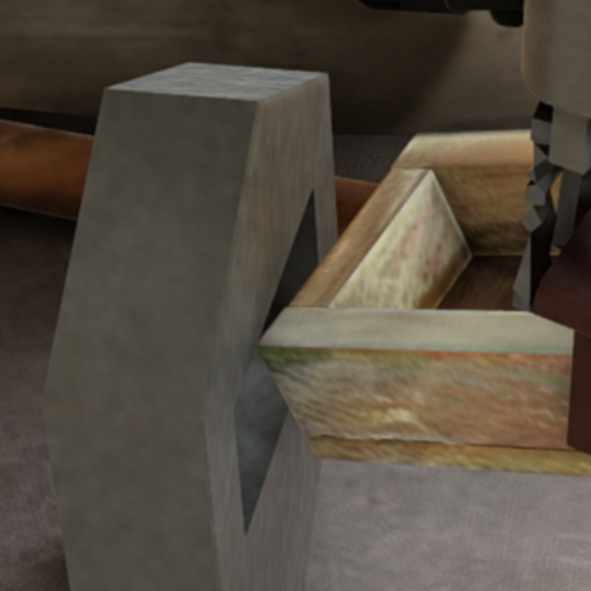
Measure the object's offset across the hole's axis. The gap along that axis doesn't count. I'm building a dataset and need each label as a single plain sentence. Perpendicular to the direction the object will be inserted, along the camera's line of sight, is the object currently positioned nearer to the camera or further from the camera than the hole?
It is positioned further from the camera.

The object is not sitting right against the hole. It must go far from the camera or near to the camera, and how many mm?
Near to the camera, by 6.5 mm.

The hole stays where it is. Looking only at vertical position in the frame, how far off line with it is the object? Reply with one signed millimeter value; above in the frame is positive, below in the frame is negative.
+18.2 mm

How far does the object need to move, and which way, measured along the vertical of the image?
18.2 mm toward the bottom

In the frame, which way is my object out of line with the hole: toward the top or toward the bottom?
top

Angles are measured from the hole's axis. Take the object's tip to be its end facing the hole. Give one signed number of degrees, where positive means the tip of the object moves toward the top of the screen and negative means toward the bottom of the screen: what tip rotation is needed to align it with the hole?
3.4

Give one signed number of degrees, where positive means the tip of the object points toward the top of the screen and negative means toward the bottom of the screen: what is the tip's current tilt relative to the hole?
-3.4

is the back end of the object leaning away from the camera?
no

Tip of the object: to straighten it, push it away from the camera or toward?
Toward

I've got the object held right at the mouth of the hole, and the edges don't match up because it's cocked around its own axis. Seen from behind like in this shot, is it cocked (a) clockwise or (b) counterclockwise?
b
